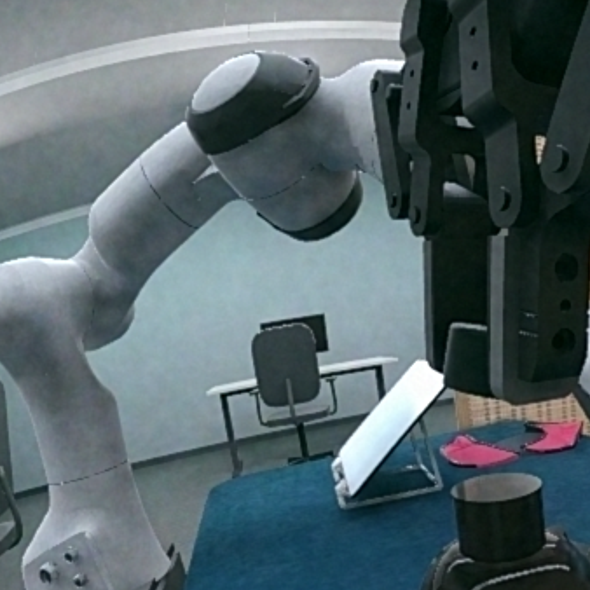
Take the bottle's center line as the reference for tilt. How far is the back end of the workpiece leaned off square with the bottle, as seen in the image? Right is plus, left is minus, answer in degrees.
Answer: 15°

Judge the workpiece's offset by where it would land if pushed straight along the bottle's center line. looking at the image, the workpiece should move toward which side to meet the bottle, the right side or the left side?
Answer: the left side

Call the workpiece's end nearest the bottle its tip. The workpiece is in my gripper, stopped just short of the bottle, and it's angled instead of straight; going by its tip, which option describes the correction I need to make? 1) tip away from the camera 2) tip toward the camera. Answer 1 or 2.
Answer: 2

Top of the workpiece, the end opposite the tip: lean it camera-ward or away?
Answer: Away

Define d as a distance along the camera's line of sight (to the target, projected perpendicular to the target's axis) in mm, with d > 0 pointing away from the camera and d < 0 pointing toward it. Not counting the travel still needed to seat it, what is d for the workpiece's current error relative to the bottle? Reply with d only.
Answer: 4
